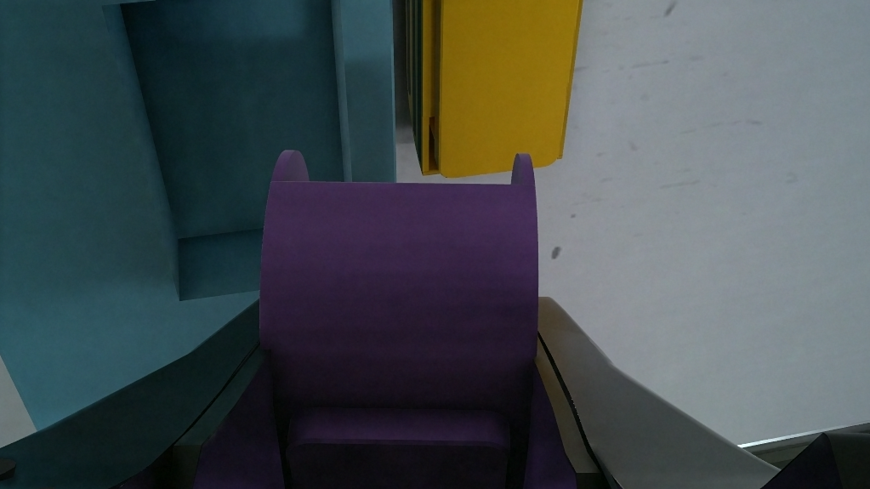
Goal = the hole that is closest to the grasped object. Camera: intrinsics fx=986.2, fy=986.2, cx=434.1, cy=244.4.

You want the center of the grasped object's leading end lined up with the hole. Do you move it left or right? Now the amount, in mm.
23.6 mm left
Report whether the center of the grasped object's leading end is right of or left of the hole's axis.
right
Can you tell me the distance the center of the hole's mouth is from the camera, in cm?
17.9 cm
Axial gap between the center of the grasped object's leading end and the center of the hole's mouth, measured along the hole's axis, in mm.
32.4 mm
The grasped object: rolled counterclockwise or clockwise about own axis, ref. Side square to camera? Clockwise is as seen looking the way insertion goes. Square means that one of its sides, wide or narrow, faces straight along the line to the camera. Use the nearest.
counterclockwise
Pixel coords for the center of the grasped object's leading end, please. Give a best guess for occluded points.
[411, 260]
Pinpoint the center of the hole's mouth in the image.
[249, 161]
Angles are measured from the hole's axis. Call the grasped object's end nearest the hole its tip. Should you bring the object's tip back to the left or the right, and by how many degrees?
The left, 12°
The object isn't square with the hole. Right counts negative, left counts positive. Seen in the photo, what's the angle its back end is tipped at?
12°
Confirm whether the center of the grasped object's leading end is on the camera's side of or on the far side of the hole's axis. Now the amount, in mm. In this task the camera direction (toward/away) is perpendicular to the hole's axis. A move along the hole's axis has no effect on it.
1.9 mm to the camera's side
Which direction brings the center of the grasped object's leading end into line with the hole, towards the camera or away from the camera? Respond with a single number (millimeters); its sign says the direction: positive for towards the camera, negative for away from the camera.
-1.9
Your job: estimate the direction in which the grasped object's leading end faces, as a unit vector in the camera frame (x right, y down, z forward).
[0.02, -0.70, 0.72]
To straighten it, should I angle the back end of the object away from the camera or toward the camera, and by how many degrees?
Away from the camera, 2 degrees
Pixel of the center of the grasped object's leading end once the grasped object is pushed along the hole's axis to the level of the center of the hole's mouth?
[379, 131]
